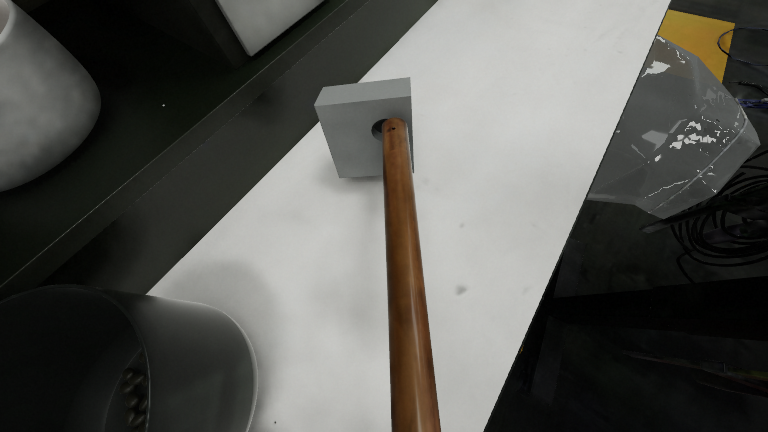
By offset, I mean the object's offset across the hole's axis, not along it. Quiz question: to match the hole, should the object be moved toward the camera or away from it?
Away from it

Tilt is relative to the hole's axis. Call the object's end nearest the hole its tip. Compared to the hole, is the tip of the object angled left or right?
Left.

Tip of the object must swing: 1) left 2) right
2

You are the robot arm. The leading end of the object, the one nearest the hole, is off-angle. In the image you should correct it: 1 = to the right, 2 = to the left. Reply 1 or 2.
1

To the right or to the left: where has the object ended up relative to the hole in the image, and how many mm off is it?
To the right, 4.6 mm
